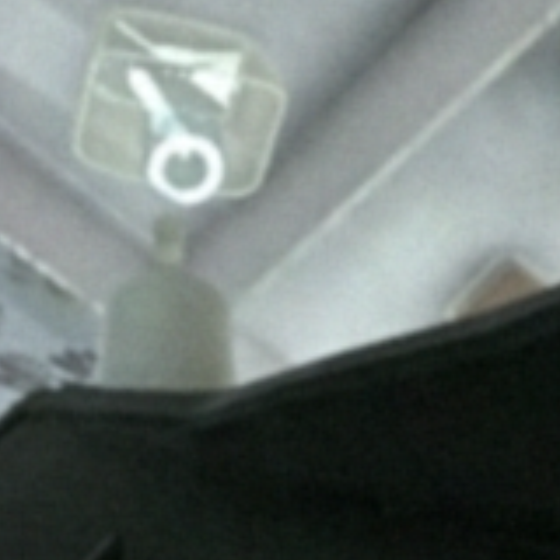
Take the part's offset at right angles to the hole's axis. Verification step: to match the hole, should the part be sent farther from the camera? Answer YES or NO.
NO
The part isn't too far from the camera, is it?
Yes, it is.
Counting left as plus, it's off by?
3 mm
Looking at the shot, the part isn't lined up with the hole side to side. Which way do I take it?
Right
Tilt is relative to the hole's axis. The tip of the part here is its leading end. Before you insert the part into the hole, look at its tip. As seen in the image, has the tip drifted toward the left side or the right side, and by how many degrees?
The right side, 3 degrees
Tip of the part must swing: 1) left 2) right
1
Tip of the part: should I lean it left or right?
Left.
